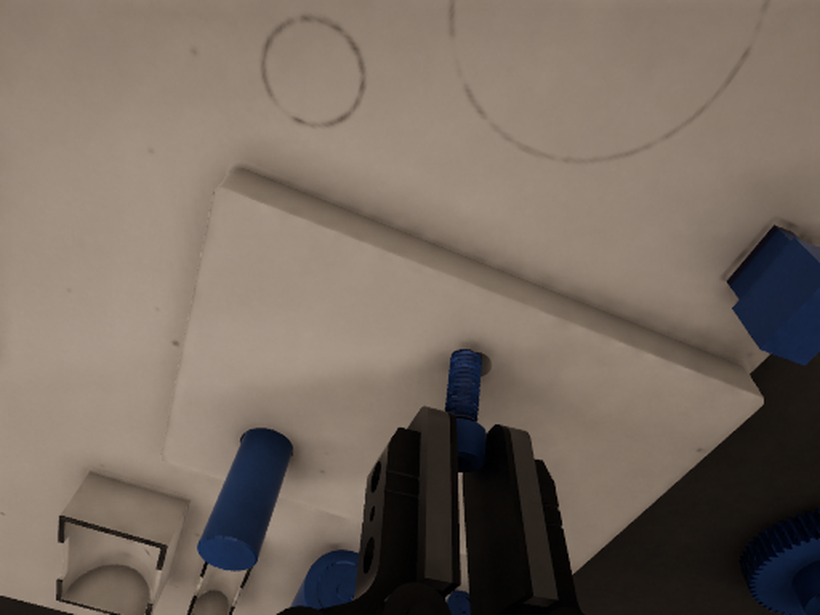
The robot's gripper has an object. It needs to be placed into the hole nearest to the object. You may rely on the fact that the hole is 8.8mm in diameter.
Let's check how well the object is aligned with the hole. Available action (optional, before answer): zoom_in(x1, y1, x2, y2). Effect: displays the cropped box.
zoom_in(340, 260, 530, 450)
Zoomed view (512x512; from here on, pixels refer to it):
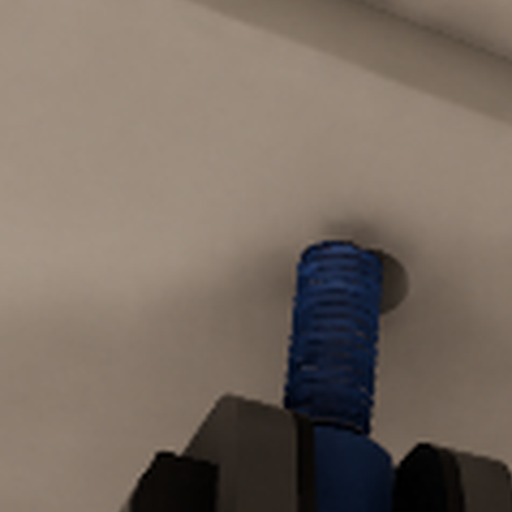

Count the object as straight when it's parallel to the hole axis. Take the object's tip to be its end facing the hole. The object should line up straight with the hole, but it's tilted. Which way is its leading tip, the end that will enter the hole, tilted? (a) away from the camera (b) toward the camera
b

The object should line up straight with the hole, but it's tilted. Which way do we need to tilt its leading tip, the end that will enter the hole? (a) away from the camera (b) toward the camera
a

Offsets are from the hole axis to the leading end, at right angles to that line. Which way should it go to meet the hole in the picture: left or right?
Right

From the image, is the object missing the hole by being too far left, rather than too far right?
Yes

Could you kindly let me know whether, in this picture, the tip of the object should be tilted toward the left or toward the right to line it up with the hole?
The tip should be tilted toward the left.

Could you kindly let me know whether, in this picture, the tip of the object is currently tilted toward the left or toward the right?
The tip is tilted toward the right.

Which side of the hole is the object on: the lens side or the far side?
the lens side

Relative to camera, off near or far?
Near

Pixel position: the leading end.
(341, 261)

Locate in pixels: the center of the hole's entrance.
(363, 284)

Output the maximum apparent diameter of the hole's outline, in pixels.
89 px

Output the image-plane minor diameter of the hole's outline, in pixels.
68 px

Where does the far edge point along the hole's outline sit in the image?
(363, 318)

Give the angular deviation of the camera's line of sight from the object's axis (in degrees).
57.1°

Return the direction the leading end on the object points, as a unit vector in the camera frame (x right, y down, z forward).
[0.14, -0.79, 0.60]

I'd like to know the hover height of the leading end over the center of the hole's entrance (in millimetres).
3.1 mm

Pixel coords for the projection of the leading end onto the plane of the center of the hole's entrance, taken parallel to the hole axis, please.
(340, 240)
